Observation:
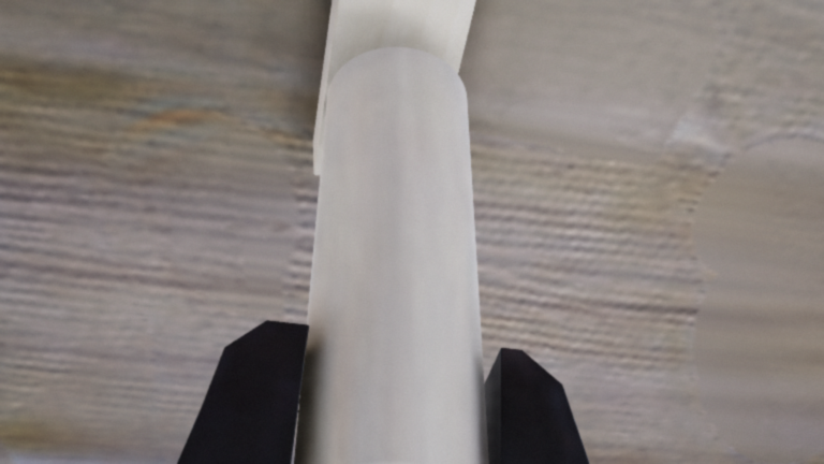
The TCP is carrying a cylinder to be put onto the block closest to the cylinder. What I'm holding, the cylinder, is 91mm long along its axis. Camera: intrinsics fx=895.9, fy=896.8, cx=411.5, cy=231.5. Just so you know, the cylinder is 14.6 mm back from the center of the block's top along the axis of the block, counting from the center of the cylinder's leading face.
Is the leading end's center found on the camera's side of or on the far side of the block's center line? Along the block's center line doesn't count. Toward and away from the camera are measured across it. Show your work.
Leading end at [397, 102], block at [393, 76]
Gap along the axis ≈ 14.6 mm
Pushed straight on, it lands at [391, 67]
Its miss has a component of 9.8 px towards the camera
Scale that way ≈ 3.83 px/mm
Offset = 9.8 / 3.83 = 2.6 mm
Answer: camera's side
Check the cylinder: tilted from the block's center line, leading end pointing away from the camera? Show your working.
If it were straight, the cylinder would be seen about 33° from end-on
It's seen about 41° from end-on
Its tail end leans 41 - 33 = 8° away from the camera, so its leading end points towards the camera
Answer: no
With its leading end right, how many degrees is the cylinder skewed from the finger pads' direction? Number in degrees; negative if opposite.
-1
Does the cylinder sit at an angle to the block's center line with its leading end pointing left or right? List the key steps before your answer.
Leading end at [397, 102]
50 mm back along its center line: [393, 291]
If it were straight, that would be at [421, 262]
The difference has a component of 33.3 px left
At about 5.72 px/mm, that's 33.3 / 5.72 = 5.8 mm
Its tail end leans asin(5.8 / 50) = 7° that way, so its leading end points right
Answer: right
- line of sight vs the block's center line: 32°
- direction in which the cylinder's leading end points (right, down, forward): [0.00, -0.76, 0.65]
